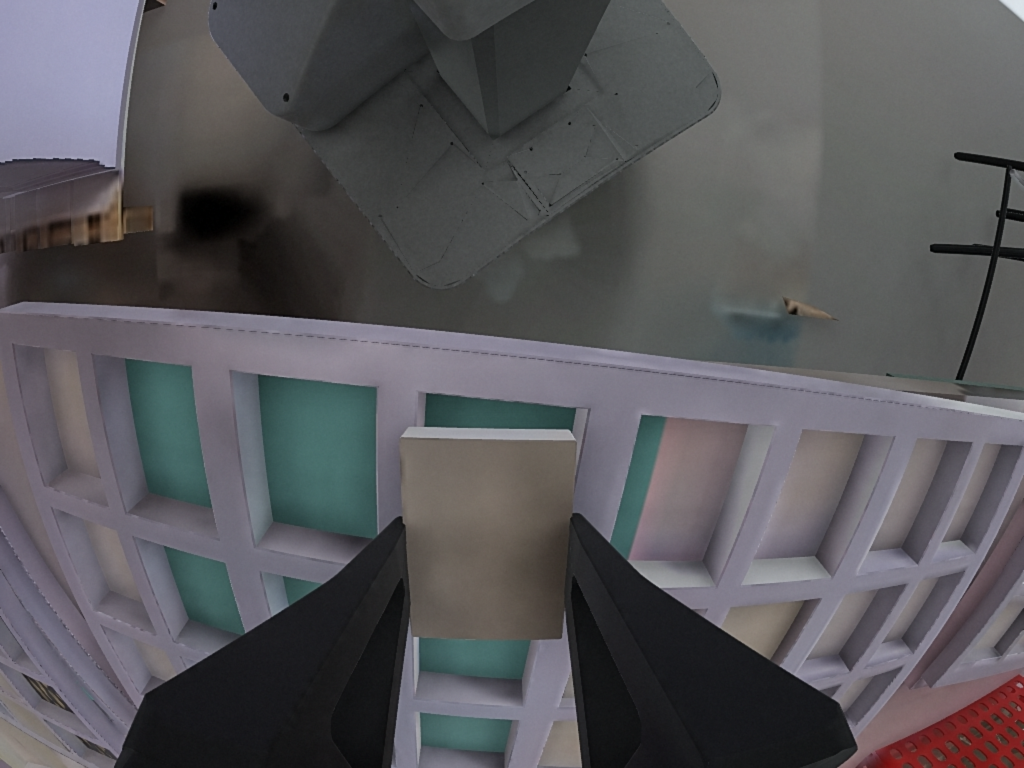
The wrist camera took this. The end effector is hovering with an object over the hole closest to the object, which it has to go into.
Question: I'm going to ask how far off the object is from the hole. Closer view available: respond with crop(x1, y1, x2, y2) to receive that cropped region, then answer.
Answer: crop(310, 340, 640, 670)
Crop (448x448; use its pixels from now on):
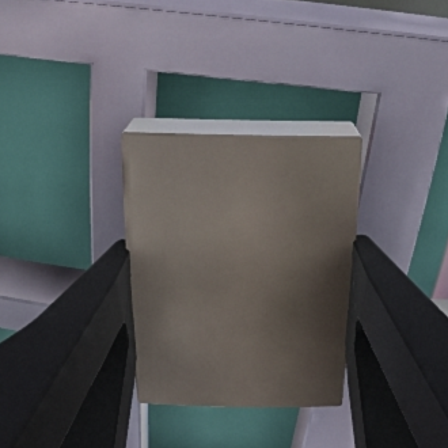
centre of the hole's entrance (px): [247, 220]
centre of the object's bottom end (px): [240, 260]
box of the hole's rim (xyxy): [138, 68, 379, 336]
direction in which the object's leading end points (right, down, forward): [-0.03, -0.15, 0.99]
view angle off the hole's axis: 33 degrees
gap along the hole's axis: 0.0096 m
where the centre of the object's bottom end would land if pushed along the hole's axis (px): [242, 231]
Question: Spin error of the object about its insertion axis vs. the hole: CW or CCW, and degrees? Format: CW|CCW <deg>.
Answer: CCW 5
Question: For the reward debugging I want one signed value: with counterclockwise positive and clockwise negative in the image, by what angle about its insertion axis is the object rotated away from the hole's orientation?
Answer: 5°
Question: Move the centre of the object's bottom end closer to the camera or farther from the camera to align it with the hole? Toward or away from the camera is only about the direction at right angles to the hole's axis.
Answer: closer
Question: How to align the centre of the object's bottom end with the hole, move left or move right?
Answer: right
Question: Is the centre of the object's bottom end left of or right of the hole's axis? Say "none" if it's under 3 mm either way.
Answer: none
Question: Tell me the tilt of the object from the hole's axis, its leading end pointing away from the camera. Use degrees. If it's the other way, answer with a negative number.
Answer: 10
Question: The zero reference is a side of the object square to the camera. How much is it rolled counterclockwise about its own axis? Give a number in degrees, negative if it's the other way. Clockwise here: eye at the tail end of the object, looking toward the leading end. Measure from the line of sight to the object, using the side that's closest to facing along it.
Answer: 1
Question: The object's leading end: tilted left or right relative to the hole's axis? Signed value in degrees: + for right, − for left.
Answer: 0
